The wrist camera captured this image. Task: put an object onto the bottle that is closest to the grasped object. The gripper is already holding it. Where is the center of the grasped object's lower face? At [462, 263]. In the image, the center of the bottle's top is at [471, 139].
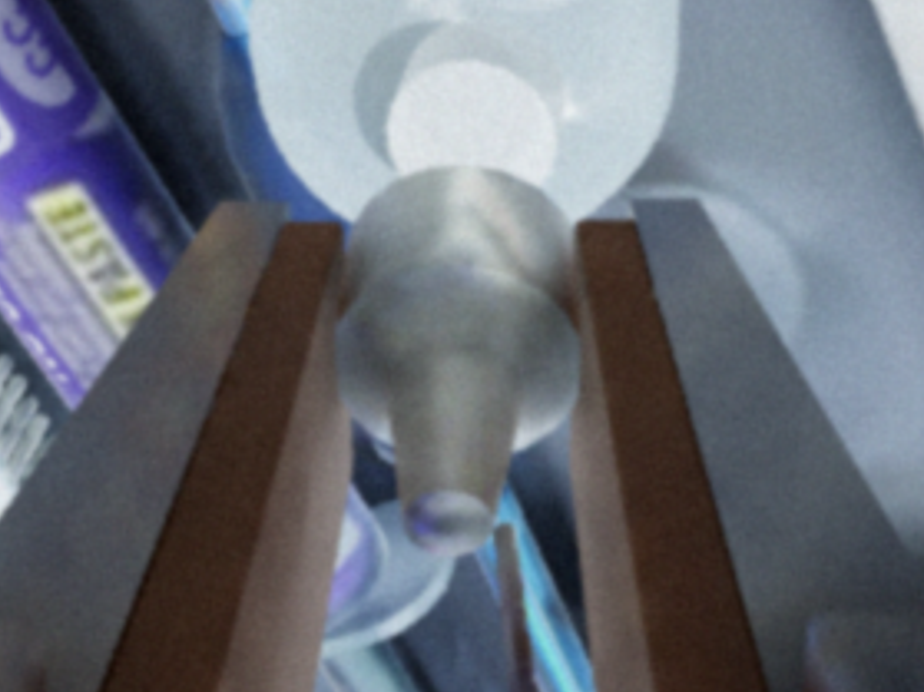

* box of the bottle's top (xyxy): [386, 61, 557, 214]
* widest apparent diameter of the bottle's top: 171 px
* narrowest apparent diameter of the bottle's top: 150 px
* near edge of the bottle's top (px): [490, 62]
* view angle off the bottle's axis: 28°
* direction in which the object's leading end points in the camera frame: [0.02, -0.60, 0.80]
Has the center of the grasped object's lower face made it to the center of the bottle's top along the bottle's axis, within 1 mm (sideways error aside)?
no
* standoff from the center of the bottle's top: 0.0052 m
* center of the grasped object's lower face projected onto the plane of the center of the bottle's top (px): [473, 216]
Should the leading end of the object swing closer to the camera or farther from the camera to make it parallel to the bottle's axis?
farther
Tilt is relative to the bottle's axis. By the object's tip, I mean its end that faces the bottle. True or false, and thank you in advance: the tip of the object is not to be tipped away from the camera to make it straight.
False
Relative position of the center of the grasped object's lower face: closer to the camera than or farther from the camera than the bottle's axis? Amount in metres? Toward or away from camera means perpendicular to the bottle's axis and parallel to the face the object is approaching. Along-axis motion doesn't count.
0.0049 m farther
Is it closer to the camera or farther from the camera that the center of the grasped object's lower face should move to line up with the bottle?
closer
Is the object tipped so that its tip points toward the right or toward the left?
Its tip points toward the left.
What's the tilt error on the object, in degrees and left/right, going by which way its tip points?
6° left
